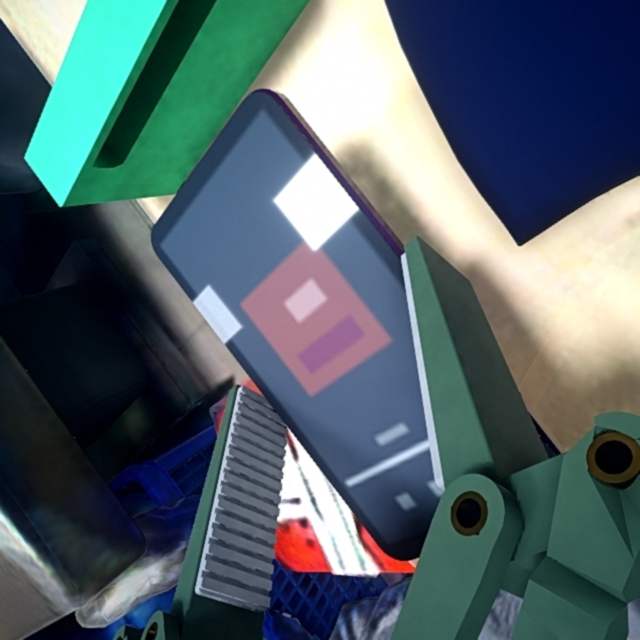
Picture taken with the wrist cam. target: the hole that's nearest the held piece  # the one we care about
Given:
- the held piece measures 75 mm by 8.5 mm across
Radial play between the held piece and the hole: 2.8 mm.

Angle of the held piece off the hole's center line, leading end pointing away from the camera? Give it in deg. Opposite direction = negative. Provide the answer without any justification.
-1

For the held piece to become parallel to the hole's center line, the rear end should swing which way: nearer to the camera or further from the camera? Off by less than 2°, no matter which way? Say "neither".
neither

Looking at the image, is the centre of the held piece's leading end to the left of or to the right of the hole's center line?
Left

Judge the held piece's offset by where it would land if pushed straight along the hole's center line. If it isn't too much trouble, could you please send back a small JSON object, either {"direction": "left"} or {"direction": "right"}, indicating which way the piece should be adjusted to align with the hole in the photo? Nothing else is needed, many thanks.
{"direction": "right"}

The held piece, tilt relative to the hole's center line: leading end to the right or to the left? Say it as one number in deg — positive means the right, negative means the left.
-1

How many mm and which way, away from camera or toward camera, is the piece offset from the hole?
5.5 mm toward the camera.

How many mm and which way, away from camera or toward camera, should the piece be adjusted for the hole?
5.5 mm away from the camera.

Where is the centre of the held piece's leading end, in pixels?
[199, 166]

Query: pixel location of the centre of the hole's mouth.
[151, 86]

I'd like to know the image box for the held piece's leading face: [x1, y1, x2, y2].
[145, 84, 265, 231]

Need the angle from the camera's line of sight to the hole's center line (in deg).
55°

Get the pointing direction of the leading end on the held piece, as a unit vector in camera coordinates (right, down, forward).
[-0.61, -0.79, 0.04]

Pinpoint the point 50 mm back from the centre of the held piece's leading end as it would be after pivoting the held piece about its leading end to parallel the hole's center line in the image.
[289, 285]

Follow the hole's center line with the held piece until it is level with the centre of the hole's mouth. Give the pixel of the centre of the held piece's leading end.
[136, 83]

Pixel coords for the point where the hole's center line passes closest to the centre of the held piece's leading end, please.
[212, 166]
